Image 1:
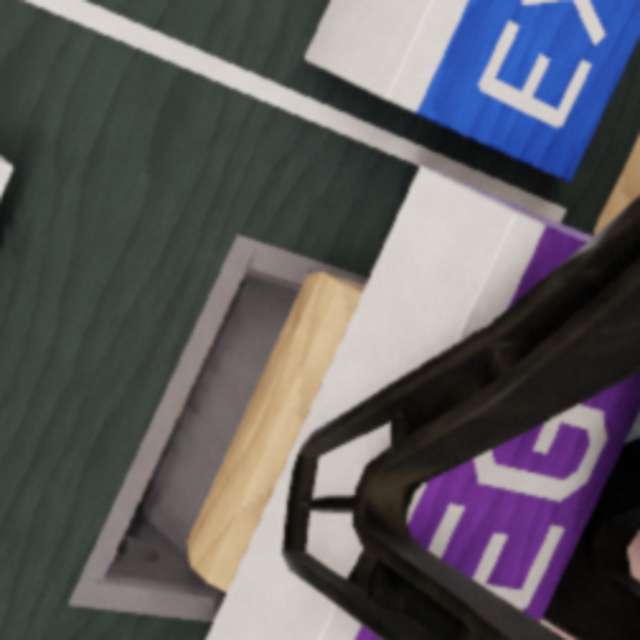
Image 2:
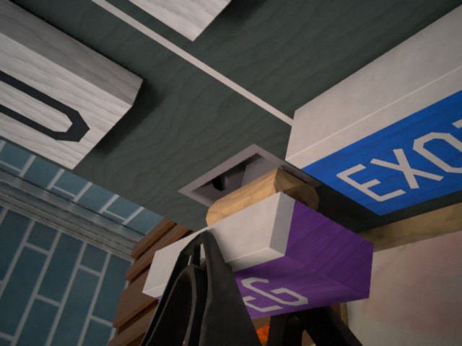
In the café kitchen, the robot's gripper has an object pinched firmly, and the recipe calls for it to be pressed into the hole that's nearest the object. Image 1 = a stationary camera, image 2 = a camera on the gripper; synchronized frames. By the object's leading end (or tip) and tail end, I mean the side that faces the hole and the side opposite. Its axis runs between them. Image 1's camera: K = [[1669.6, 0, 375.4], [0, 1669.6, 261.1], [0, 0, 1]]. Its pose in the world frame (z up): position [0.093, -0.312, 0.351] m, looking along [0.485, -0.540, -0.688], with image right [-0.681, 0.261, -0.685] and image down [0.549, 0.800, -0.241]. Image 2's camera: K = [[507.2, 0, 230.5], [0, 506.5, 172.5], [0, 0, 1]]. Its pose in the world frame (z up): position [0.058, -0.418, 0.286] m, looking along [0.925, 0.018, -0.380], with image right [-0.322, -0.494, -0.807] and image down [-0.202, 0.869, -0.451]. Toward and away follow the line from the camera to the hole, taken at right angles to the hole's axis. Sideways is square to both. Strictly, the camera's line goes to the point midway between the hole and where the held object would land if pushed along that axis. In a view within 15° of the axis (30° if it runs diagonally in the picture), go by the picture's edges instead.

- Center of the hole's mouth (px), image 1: (236, 440)
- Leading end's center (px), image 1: (290, 419)
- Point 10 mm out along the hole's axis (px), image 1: (281, 477)
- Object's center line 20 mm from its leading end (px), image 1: (385, 490)
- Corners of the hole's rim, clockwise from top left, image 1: (247, 272), (362, 308), (227, 595), (105, 579)
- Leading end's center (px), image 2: (262, 194)
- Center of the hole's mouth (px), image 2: (244, 187)
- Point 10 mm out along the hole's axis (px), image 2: (238, 213)
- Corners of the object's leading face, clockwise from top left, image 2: (213, 200), (278, 165), (317, 188), (249, 219)
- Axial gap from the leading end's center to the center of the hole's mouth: 2.2 mm
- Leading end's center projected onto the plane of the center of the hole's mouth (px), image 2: (263, 189)
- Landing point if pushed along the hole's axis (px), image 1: (280, 412)
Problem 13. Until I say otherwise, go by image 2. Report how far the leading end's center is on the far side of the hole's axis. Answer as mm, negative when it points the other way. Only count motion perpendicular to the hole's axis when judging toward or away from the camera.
-2.0
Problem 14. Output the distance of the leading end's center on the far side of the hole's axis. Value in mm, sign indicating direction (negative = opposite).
-2.0
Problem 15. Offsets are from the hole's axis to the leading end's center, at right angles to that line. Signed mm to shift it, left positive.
6.6 mm
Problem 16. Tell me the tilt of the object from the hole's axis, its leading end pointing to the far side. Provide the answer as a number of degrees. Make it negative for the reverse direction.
+1.1
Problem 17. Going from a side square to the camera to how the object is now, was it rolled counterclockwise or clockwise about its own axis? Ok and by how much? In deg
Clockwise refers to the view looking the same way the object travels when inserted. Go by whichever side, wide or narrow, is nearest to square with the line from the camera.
30.6 deg clockwise
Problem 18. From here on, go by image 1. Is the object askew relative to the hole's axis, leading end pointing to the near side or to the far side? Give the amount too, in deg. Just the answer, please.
0.9 deg to the far side
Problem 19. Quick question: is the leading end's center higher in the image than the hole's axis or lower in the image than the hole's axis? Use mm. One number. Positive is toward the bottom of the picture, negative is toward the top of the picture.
-6.2
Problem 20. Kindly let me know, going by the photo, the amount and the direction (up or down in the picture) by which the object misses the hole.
Up, 6.2 mm
